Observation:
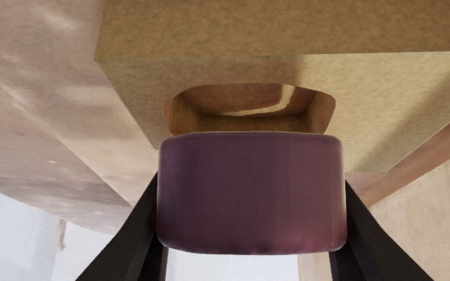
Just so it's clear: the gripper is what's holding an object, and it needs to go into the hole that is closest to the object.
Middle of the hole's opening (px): [250, 128]
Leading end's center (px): [251, 143]
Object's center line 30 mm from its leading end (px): [252, 222]
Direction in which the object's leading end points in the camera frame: [0.00, -0.99, 0.13]
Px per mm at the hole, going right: 2.5
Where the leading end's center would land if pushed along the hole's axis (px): [251, 124]
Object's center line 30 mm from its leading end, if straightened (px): [253, 222]
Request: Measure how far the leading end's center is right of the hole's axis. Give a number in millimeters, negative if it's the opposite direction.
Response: 0.1
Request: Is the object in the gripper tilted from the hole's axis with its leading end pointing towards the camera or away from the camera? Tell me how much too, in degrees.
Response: Towards, 16°
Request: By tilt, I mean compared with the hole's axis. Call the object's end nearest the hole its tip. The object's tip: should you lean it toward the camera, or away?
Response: away
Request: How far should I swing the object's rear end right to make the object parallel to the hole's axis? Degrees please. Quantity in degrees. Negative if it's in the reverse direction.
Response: 1
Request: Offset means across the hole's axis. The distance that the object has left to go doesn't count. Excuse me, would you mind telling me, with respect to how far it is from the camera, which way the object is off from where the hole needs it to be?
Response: Too near the camera
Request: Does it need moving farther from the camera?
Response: Yes.
